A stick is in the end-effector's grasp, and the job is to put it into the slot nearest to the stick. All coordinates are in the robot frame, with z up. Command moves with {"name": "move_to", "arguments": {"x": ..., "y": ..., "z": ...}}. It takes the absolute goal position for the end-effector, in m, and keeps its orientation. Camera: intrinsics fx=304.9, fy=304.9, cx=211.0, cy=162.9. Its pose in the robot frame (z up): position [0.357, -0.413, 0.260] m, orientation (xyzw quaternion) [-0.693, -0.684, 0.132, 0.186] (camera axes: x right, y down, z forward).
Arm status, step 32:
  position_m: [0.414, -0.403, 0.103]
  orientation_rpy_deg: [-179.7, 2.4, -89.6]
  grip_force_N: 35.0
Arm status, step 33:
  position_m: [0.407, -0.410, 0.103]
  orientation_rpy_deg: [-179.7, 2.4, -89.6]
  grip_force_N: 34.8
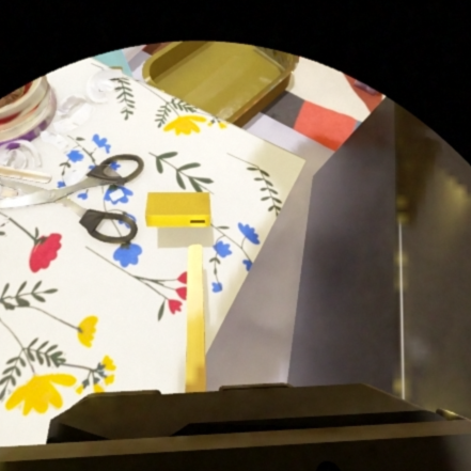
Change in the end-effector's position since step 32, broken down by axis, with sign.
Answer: [-0.007, -0.007, 0.000]
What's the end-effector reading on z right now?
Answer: 0.103 m
